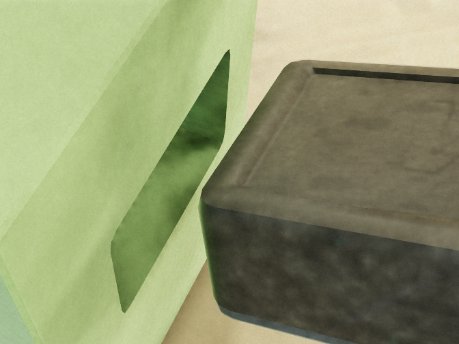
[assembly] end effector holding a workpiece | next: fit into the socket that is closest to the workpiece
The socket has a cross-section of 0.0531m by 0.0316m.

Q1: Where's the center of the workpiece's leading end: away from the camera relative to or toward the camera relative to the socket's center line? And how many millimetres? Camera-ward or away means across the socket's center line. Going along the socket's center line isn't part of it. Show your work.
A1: Leading end at [248, 180], socket at [176, 183]
Gap along the axis ≈ 14.2 mm
Pushed straight in, it lands at [185, 157]
Its miss has a component of 0.6 px toward the camera
Scale that way ≈ 1.27 px/mm
Offset = 0.6 / 1.27 = 0.5 mm
Answer: 0.5 mm toward
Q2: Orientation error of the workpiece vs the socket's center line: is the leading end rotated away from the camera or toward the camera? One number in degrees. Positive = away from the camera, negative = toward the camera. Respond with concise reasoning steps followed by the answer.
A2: If it were straight, the workpiece would be seen about 80° from end-on
It's seen about 70° from end-on
Its tail end leans 80 - 70 = 10° toward the camera, so its leading end points away from the camera
Answer: 10
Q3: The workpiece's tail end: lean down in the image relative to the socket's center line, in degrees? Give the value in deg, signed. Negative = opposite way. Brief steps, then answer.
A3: Leading end at [248, 180]
30 mm back along its center line: [405, 203]
If it were straight, that would be at [397, 233]
The difference has a component of 29.7 px up in the image
At about 5.51 px/mm, that's 29.7 / 5.51 = 5.4 mm
Its tail end leans asin(5.4 / 30) = 10° that way, so its leading end points down in the image
Answer: -10
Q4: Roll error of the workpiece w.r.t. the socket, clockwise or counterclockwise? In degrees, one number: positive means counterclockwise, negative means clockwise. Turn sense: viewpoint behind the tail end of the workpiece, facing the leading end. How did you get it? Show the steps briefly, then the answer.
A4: Across its leading end, its midline runs from [242, 120] to [253, 232]
Matched to the socket, that would run from [236, 130] to [258, 222]
So it's rolled about 12° clockwise
Answer: -12
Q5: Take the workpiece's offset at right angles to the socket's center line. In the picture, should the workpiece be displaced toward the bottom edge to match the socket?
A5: Yes
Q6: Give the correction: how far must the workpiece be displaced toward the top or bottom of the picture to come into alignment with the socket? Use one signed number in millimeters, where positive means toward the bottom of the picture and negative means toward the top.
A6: +5.7 mm
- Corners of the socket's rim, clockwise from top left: [231, 42], [224, 141], [123, 318], [108, 242]
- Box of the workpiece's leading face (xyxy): [189, 58, 290, 310]
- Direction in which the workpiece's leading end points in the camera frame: [-0.85, -0.20, 0.49]
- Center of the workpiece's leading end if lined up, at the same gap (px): [238, 206]
